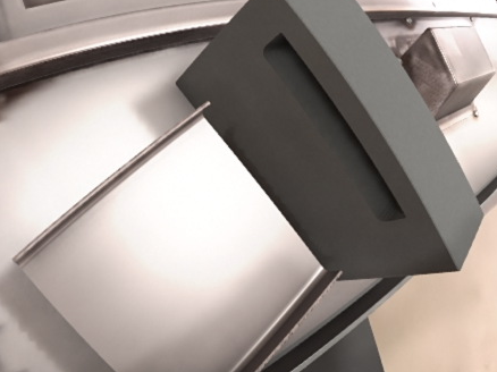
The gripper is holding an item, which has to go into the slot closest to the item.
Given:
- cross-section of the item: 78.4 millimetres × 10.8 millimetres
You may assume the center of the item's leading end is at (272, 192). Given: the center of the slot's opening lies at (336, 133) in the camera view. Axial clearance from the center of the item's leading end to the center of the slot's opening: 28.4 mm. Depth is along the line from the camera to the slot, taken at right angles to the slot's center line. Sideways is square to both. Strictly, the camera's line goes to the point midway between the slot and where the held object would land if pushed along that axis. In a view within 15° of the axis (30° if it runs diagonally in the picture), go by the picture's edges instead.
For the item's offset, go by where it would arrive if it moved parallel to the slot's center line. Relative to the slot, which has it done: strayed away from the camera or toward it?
away
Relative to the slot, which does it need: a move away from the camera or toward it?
toward
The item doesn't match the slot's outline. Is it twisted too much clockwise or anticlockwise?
anticlockwise
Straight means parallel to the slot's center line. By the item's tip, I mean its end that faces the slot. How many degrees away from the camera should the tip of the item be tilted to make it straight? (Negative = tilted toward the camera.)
4°
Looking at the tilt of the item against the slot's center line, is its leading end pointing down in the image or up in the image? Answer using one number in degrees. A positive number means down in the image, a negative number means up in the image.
0
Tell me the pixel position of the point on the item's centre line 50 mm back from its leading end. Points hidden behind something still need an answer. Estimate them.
(172, 290)
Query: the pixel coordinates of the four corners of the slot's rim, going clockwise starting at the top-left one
(259, 51), (281, 32), (406, 217), (379, 223)
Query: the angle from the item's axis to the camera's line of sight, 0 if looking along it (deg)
60 deg
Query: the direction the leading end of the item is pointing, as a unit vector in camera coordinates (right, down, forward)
[0.68, -0.64, 0.36]
